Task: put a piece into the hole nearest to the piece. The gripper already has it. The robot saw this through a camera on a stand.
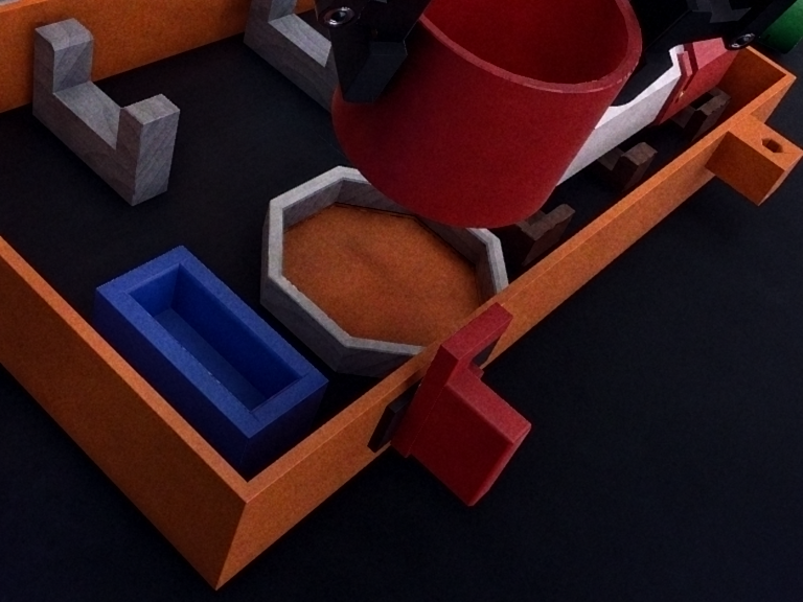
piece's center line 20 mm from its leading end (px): [478, 73]

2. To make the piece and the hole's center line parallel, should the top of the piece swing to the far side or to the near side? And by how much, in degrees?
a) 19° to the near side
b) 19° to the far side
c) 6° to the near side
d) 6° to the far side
d

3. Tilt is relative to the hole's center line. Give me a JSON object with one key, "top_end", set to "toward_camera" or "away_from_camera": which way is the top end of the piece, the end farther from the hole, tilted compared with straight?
{"top_end": "toward_camera"}
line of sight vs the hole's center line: 48°
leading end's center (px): [446, 136]

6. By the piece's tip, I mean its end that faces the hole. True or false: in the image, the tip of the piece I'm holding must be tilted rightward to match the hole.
True
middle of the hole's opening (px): [392, 255]
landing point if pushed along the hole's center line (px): [395, 257]

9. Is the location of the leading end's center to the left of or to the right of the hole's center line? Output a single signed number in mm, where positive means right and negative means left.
0.8

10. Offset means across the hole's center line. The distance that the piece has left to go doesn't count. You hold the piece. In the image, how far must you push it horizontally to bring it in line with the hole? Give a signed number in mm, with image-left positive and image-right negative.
+0.8 mm
